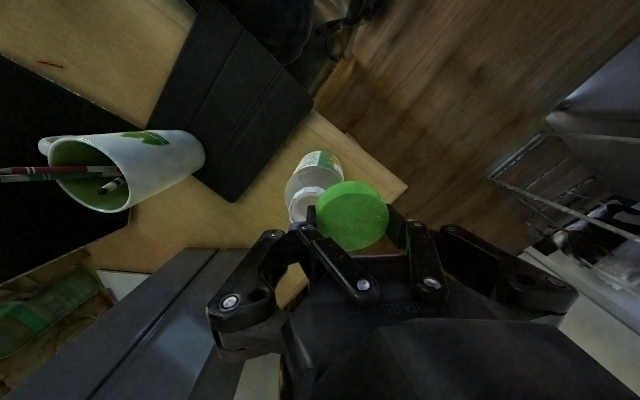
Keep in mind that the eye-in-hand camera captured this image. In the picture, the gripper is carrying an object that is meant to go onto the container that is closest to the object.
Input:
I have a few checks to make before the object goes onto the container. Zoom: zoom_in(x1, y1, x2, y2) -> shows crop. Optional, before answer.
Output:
zoom_in(240, 90, 430, 280)
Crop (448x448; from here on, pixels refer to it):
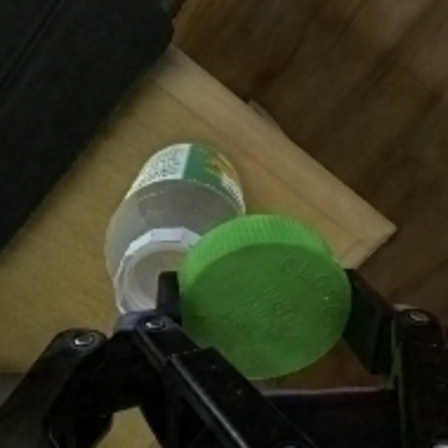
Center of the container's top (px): (170, 292)
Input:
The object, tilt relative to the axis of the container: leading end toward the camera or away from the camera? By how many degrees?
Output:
Toward, 7°
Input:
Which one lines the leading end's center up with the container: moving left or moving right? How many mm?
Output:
Left, 34.8 mm
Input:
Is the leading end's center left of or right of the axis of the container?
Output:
Right
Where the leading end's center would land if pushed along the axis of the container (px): (249, 250)
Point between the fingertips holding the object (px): (254, 286)
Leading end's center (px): (255, 285)
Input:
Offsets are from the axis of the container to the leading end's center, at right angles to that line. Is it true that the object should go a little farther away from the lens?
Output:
Yes
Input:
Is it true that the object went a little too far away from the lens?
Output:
No
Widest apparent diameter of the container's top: 115 px
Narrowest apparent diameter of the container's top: 99 px
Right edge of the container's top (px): (228, 294)
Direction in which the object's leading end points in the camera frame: [-0.05, -0.53, 0.85]
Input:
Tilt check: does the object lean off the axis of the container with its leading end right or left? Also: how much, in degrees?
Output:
Left, 6°
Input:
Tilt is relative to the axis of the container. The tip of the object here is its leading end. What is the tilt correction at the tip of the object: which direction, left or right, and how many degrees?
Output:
Right, 6°
